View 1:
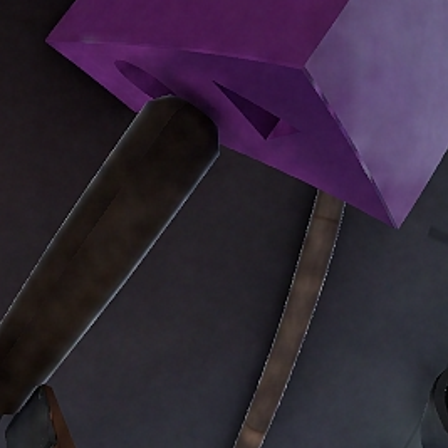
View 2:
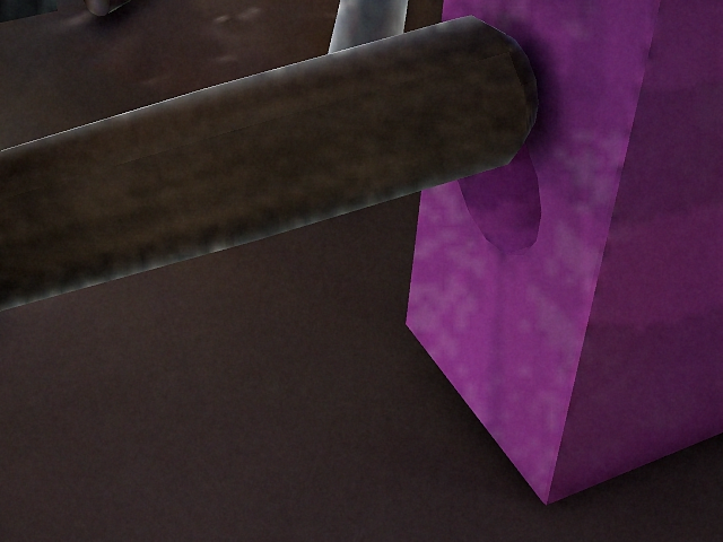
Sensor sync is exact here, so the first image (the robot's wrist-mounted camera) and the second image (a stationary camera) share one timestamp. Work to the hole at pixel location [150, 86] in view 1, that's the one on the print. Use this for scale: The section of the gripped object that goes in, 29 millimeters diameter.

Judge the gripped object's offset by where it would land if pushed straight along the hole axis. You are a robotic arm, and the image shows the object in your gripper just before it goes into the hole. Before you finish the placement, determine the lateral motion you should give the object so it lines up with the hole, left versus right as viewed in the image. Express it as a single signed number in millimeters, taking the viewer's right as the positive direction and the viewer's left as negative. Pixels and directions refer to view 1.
-17.3 mm
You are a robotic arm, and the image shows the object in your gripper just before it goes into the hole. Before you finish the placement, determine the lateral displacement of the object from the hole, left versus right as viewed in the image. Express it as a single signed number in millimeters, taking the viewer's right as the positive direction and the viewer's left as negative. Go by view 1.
+17.3 mm
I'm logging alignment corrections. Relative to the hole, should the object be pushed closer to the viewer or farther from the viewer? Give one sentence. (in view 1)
It should be pushed farther from the viewer.
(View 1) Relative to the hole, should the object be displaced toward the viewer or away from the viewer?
Away from the viewer
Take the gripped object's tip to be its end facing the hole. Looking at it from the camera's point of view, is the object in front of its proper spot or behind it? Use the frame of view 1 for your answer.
front
